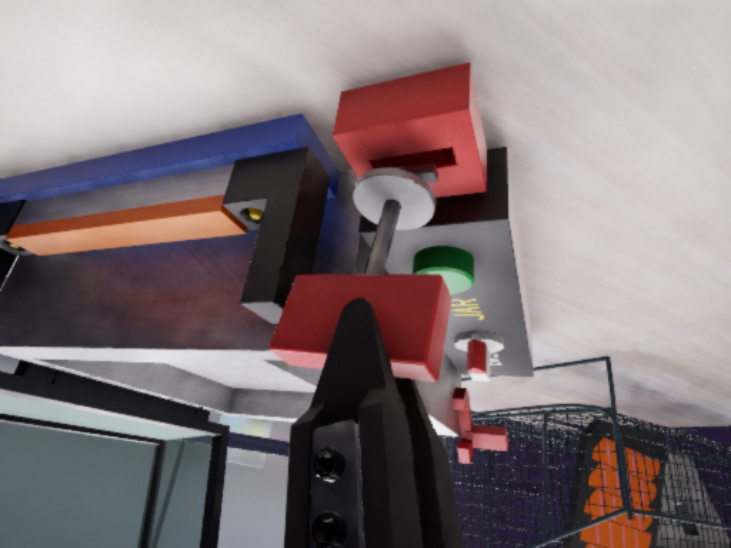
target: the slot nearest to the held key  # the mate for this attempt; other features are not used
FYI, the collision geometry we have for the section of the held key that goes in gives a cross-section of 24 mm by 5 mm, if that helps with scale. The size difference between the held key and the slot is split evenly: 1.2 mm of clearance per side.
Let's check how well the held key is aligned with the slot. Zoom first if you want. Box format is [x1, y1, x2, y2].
[280, 130, 510, 360]
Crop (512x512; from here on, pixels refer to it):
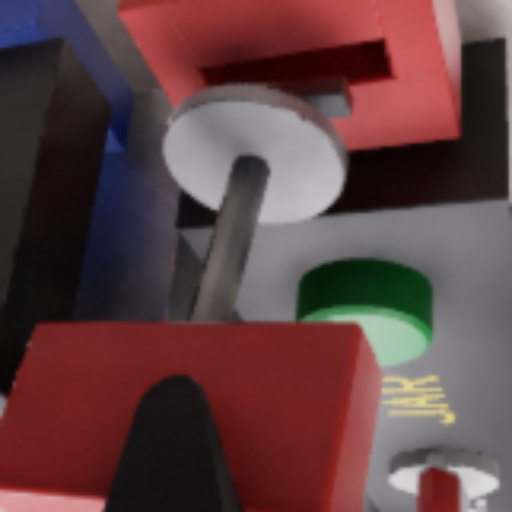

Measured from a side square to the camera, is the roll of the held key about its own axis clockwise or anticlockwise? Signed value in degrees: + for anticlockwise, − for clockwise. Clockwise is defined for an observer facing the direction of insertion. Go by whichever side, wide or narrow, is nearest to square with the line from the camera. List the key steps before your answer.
Across its leading end, its midline runs from [201, 97] to [351, 80]
Square to the camera, that would run from [196, 67] to [350, 110]
So it's rolled about 29° anticlockwise
Answer: 29

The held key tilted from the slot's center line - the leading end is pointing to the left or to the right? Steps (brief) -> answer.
Leading end at [273, 89]
30 mm back along its center line: [227, 253]
If it were straight, that would be at [254, 267]
The difference has a component of 27.7 px to the left
At about 7.54 px/mm, that's 27.7 / 7.54 = 3.7 mm
Its rear end leans asin(3.7 / 30) = 7° that way, so its leading end points to the right
Answer: Right

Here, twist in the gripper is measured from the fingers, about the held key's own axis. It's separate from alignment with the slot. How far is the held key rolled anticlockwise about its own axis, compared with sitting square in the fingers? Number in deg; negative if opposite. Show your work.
Across its leading end, its midline runs from [201, 97] to [351, 80]
Square in the fingers, that would run from [204, 103] to [348, 73]
So it's rolled about 6° clockwise
Answer: -6

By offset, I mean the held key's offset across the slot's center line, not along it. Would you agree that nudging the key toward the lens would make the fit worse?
No

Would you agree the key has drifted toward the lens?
No

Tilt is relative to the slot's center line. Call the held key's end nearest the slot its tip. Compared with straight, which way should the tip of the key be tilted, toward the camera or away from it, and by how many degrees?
Toward the camera, 5°

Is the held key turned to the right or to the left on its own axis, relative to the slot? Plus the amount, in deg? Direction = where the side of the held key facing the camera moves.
Left, 2 degrees

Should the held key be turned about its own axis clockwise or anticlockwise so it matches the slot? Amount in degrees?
Clockwise, 2 degrees

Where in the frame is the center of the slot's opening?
[295, 73]

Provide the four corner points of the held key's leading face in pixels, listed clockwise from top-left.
[196, 86], [347, 68], [354, 91], [206, 107]

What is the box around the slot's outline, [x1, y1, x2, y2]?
[201, 41, 393, 102]

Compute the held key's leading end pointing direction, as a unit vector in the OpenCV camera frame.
[0.24, -0.84, 0.49]

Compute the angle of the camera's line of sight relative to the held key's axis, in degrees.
47 degrees

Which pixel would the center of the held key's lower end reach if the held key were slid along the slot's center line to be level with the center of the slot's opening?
[274, 77]
